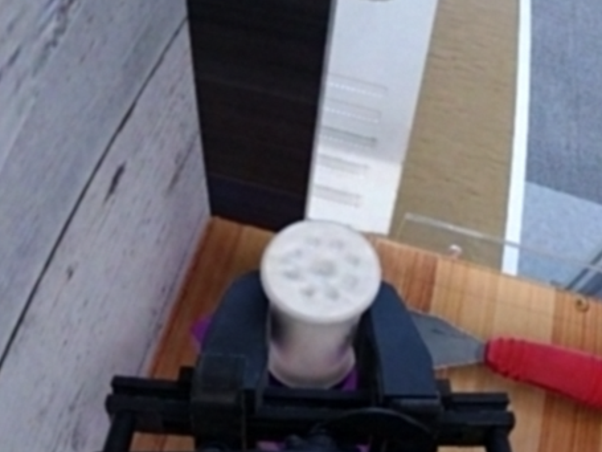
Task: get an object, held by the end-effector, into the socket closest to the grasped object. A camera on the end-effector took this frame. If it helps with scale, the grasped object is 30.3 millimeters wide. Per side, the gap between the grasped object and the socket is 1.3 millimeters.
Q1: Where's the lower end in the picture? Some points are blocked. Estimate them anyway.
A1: (309, 347)
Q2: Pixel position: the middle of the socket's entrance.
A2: (307, 356)
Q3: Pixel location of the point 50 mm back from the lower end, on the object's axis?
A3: (321, 268)
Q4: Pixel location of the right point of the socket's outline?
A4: (353, 366)
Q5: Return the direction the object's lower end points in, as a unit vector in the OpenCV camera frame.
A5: [-0.05, 0.53, 0.85]
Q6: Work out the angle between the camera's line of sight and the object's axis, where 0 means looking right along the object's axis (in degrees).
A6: 23.5 deg
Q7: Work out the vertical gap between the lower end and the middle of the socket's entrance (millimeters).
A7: 16 mm
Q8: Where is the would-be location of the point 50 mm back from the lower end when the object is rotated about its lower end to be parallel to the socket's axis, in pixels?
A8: (324, 280)
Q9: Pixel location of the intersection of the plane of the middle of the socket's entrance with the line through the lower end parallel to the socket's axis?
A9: (306, 362)
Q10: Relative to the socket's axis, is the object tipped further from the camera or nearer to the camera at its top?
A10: Further
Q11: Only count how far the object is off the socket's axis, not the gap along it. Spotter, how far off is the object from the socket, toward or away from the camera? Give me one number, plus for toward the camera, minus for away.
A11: +2 mm
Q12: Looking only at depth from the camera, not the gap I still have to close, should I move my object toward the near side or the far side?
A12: Toward the far side.
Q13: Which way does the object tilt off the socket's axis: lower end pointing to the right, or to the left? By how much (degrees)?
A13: Right, 1.6 deg
